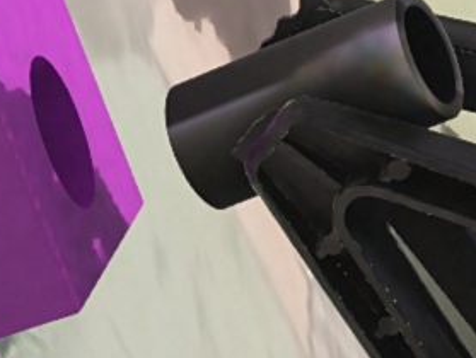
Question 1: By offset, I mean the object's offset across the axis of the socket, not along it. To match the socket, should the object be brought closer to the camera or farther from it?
Farther
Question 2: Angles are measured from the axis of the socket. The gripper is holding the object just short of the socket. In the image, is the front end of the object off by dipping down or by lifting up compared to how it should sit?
down
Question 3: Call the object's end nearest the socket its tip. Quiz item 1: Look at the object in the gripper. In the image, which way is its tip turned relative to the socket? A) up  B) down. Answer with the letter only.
B
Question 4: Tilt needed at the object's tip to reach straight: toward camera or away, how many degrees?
Toward, 9°
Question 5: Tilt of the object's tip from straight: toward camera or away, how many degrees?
Away, 9°
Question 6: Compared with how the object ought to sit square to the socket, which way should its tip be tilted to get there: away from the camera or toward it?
Toward it
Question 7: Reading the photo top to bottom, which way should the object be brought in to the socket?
Toward the top
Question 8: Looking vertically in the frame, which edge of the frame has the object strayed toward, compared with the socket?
The bottom edge
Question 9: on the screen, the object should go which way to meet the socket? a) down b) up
b
